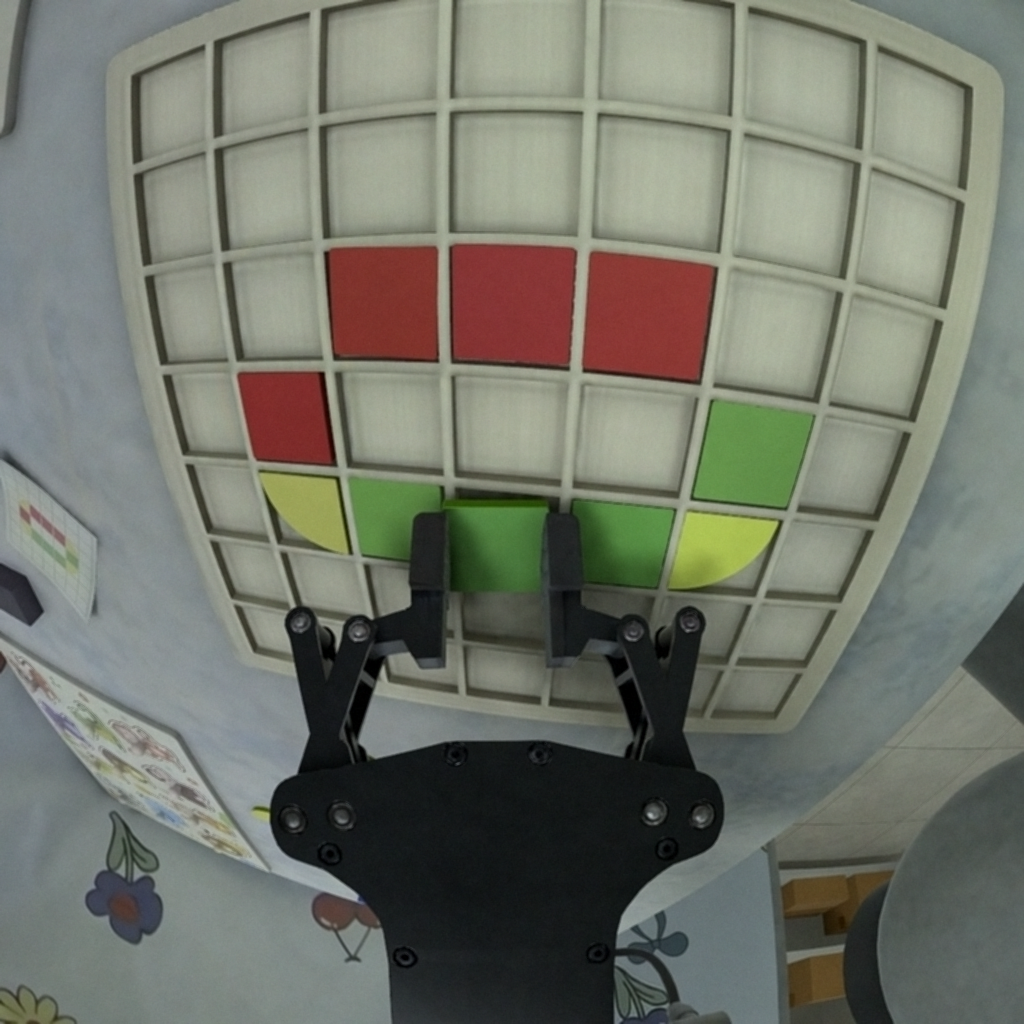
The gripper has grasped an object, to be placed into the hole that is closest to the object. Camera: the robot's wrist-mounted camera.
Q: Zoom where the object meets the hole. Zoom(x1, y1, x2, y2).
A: zoom(380, 420, 580, 620)
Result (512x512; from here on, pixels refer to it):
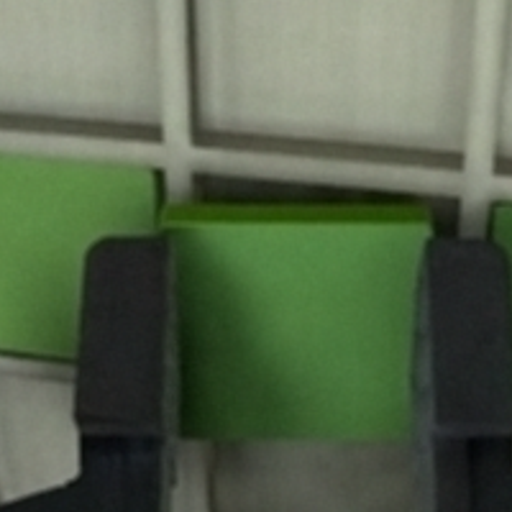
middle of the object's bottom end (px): (294, 317)
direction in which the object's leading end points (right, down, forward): [-0.04, -0.51, 0.86]
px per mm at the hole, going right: 9.8
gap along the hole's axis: 4.3 mm
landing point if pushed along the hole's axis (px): (301, 292)

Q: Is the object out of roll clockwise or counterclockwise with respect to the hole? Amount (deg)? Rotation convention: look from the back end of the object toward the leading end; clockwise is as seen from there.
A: 0°

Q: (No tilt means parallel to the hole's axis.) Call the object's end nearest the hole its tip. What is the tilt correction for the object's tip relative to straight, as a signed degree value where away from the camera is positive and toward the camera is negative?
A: -5°

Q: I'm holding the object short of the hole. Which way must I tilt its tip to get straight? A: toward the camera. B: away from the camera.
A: A

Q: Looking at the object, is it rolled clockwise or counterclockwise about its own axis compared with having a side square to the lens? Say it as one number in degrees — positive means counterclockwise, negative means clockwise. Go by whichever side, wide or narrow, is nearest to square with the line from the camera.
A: -1

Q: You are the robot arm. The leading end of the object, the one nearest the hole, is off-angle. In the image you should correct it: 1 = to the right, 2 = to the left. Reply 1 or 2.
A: 1
